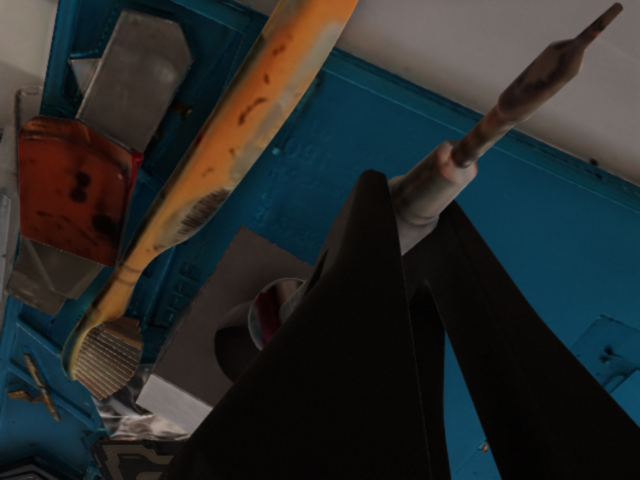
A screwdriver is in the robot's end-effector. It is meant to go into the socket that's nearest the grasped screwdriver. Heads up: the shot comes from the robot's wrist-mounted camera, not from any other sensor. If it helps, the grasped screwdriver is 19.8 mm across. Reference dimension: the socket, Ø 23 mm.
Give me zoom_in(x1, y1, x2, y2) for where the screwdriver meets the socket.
zoom_in(170, 220, 390, 440)
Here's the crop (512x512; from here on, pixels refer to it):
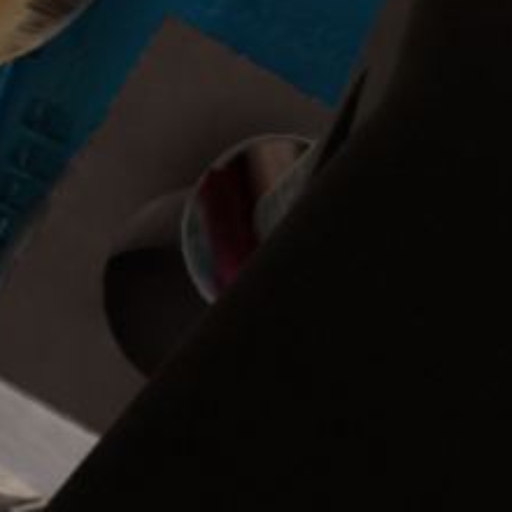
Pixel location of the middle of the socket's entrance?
(210, 291)
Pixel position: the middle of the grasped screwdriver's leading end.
(271, 240)
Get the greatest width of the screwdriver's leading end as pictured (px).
188
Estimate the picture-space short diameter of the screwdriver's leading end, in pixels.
177
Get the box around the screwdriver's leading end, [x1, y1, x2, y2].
[179, 151, 361, 333]
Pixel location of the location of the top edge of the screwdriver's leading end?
(272, 150)
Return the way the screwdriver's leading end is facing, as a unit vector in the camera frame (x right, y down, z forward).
[-0.29, 0.34, 0.89]
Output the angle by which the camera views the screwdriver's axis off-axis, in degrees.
20
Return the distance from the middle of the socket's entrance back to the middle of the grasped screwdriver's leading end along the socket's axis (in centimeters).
0.50
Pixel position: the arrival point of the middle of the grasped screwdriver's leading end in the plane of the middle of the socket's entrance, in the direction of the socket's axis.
(259, 251)
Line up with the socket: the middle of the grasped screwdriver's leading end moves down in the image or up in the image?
Down
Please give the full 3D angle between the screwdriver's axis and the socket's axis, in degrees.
1
